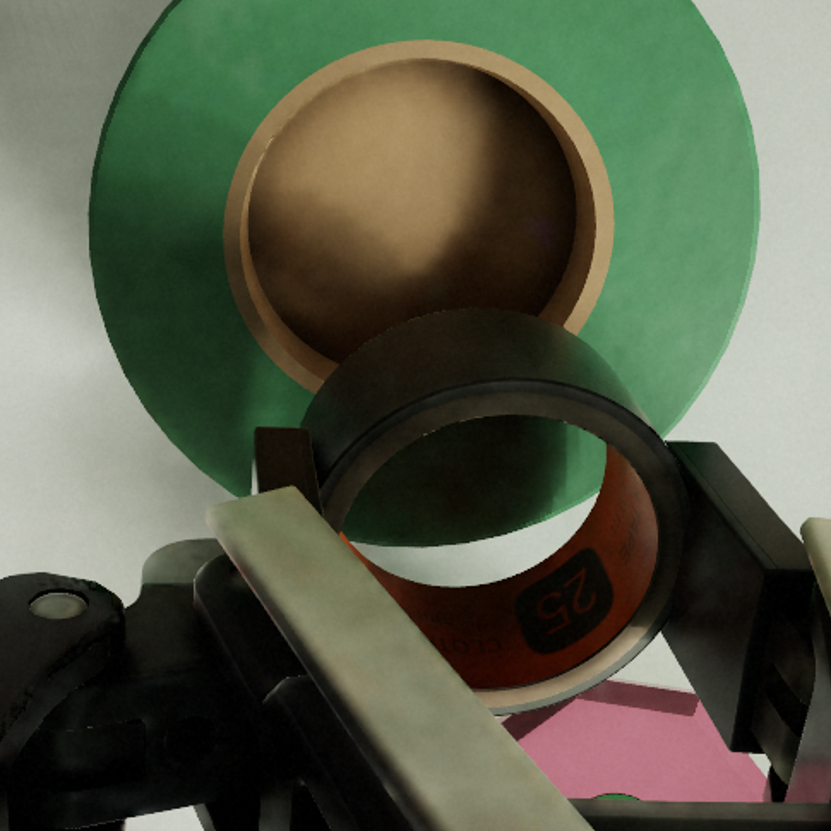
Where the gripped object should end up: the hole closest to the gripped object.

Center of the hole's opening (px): (415, 237)
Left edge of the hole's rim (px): (240, 235)
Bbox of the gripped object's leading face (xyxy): [291, 306, 639, 612]
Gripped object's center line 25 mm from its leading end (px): (498, 559)
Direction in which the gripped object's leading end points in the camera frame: [0.02, -0.42, 0.91]

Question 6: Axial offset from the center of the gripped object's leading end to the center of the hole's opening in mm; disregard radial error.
Hard to tell when looking along the axis: roughly 0 to 13 mm. A side view would help.
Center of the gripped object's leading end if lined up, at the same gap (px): (419, 246)
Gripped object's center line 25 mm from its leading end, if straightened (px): (483, 531)
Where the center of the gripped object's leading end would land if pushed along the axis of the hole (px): (458, 449)

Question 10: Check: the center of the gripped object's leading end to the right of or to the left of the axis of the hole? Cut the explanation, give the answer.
Right

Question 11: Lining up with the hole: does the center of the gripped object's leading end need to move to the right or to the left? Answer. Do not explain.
Left

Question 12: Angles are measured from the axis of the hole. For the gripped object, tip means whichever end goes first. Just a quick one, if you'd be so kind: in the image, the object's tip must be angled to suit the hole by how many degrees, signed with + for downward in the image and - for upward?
+8.1°

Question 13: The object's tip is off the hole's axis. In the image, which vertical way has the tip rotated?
Up

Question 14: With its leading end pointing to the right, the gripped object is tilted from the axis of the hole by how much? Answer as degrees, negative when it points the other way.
-4.6

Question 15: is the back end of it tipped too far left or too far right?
right

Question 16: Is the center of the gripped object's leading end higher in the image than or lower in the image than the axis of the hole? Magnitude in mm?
Lower, 30 mm
